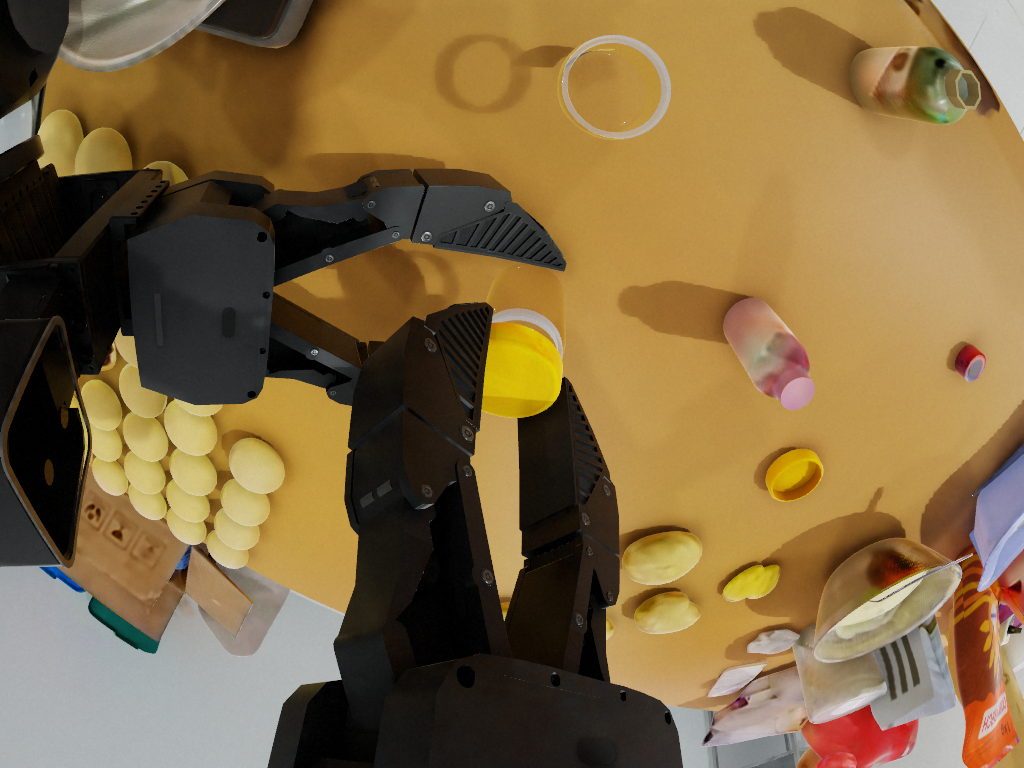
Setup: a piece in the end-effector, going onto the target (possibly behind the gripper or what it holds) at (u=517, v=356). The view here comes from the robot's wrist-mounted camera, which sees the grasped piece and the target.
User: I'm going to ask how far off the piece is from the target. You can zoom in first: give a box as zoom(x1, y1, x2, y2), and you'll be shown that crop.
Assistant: zoom(430, 280, 590, 440)
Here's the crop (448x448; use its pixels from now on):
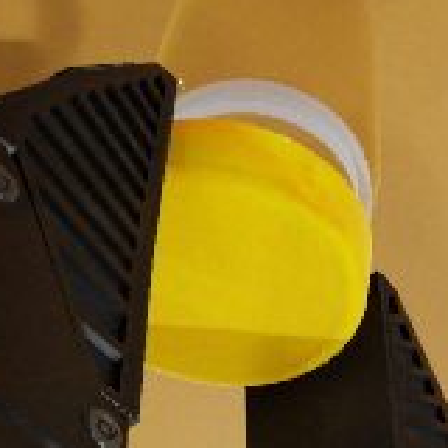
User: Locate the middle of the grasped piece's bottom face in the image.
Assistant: (221, 231)
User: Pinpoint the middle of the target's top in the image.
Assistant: (245, 213)
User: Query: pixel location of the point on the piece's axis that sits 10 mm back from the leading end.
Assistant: (209, 280)
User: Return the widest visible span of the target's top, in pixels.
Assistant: 252 px
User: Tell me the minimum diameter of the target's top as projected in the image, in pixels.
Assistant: 215 px
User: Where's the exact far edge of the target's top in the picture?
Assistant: (227, 316)
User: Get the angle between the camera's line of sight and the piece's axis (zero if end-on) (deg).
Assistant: 45.1°
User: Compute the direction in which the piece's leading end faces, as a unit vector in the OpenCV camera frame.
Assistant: [0.16, -0.72, 0.68]
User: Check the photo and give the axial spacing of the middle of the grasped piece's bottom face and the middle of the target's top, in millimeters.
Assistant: 9.1 mm
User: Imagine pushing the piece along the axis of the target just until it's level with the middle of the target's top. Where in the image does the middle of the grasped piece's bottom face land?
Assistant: (227, 200)
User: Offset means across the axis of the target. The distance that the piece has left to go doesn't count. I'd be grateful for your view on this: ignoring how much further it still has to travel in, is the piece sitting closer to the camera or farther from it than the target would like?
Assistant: closer
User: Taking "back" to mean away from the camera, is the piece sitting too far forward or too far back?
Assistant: too far forward
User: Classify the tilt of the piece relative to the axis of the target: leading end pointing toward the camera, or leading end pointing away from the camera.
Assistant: toward
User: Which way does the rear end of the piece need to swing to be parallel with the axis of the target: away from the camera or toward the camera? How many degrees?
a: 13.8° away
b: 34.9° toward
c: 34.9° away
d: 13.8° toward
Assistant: d
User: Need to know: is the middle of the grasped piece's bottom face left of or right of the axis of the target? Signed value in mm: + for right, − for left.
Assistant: -3.1
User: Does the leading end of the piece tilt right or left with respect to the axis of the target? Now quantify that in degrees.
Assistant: right, 2.2°
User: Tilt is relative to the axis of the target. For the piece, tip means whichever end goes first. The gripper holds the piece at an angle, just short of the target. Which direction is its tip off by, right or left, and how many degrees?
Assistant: Right, 2.2 degrees
